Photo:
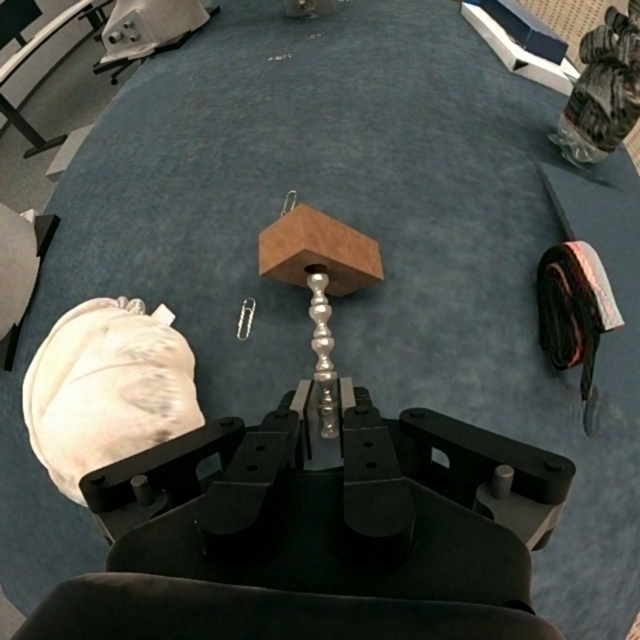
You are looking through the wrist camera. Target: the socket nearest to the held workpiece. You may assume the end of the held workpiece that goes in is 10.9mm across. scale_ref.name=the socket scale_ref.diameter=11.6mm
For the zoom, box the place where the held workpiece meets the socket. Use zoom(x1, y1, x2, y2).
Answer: zoom(250, 230, 380, 360)
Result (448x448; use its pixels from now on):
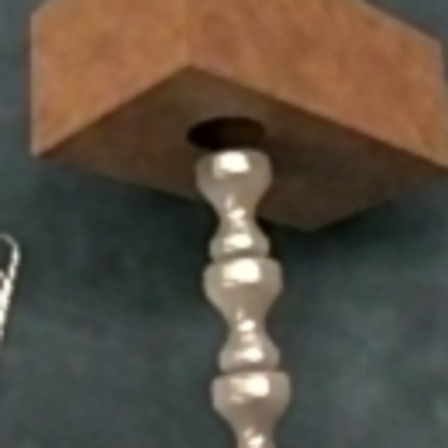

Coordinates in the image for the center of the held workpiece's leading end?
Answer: (232, 158)

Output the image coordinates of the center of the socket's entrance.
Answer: (225, 133)

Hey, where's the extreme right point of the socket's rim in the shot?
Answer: (266, 130)

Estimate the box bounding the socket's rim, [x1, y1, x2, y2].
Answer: [185, 116, 265, 150]

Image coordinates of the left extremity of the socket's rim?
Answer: (185, 137)

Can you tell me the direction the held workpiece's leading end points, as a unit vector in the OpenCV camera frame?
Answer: [-0.08, -0.98, 0.18]

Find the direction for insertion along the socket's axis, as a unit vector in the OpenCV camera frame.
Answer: [-0.08, -0.96, 0.27]

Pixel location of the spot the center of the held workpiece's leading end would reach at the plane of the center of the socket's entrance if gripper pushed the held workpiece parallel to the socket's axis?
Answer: (231, 144)

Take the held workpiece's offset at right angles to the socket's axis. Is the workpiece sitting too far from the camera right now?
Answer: Yes

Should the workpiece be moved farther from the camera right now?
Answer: No

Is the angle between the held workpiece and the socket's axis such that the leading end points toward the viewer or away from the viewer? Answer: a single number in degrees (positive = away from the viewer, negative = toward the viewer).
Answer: -5

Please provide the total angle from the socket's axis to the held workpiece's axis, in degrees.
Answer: 5
